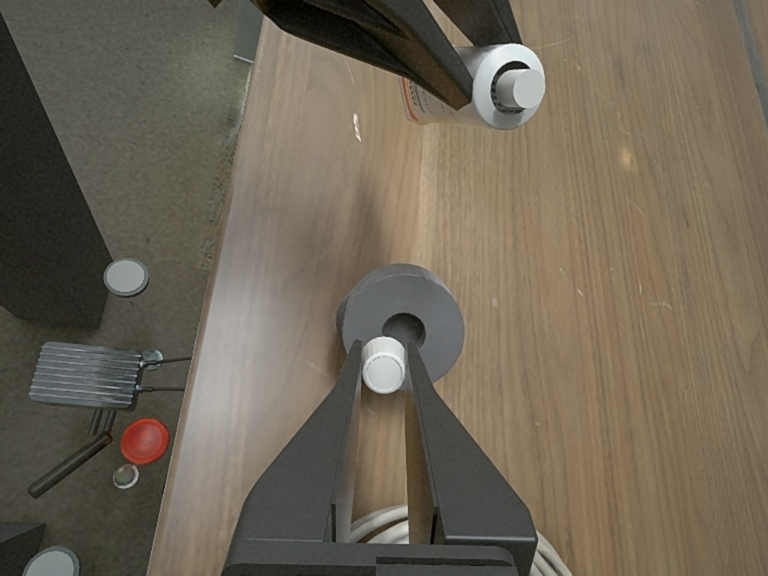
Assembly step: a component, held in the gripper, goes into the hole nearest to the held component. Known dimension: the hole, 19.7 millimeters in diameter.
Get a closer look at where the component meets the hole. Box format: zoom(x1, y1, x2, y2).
zoom(310, 270, 450, 410)
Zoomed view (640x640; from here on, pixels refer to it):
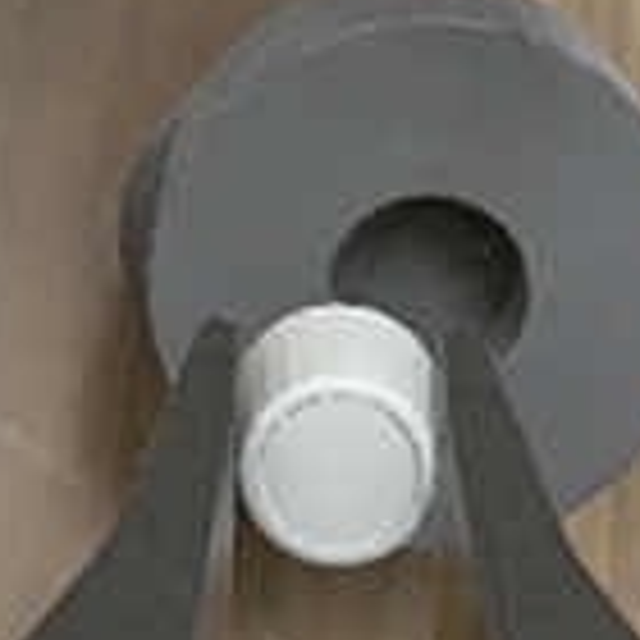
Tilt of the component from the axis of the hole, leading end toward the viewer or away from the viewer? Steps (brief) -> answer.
Leading end at [337, 406]
10 mm back along its center line: [338, 444]
If it were straight, that would be at [339, 455]
The difference has a component of 10.8 px toward the viewer
At about 12.26 px/mm, that's 10.8 / 12.26 = 0.9 mm
Its tail end leans asin(0.9 / 10) = 5° that way, so its leading end points away from the viewer
Answer: away
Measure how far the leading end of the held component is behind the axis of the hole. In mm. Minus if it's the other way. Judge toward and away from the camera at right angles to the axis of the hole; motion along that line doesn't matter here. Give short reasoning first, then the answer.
Leading end at [337, 406], hole at [427, 294]
Gap along the axis ≈ 35.0 mm
Pushed straight in, it lands at [331, 270]
Its miss has a component of 33.4 px toward the viewer
Scale that way ≈ 9.9 px/mm
Offset = 33.4 / 9.9 = 3.4 mm
Answer: -3.4
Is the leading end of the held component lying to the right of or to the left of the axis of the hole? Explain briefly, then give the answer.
Leading end at [337, 406], hole at [427, 294]
Gap along the axis ≈ 35.0 mm
Pushed straight in, it lands at [331, 270]
Its miss has a component of 93.3 px to the left
Scale that way ≈ 10.4 px/mm
Offset = 93.3 / 10.4 = 9.0 mm
Answer: left
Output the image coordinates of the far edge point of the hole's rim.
[437, 390]
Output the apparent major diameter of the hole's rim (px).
206
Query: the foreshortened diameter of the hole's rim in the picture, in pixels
195
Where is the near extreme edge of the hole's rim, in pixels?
[417, 195]
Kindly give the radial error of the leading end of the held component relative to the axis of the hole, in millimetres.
9.6
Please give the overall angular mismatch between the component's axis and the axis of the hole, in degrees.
5
